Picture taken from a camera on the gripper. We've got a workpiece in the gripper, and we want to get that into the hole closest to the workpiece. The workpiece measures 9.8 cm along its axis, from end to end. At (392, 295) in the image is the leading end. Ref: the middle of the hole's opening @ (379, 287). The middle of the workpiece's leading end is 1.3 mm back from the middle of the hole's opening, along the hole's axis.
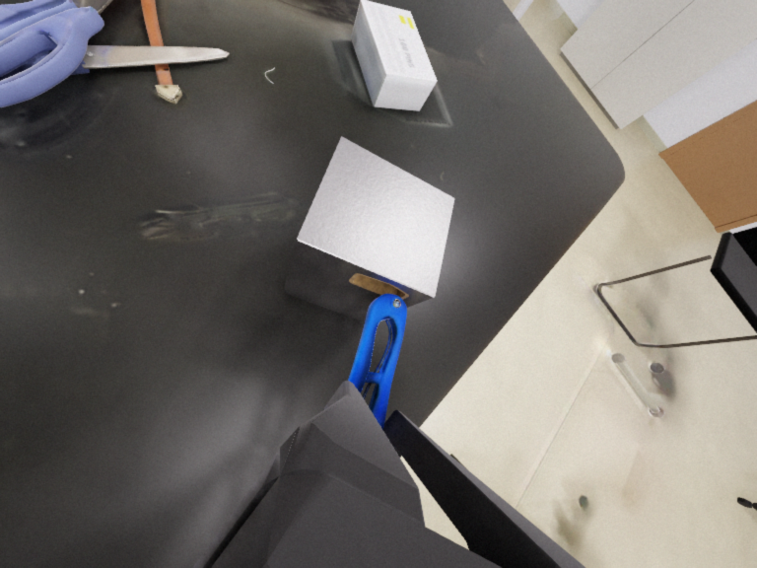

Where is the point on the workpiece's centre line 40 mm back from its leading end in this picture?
(369, 383)
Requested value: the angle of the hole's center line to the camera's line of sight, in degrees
69.5°
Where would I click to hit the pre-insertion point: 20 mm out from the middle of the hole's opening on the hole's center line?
(368, 328)
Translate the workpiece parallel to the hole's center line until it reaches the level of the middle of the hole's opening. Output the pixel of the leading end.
(393, 293)
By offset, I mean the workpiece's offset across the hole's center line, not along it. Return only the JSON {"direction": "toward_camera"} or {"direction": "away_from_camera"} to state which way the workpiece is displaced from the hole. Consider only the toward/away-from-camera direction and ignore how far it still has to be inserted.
{"direction": "away_from_camera"}
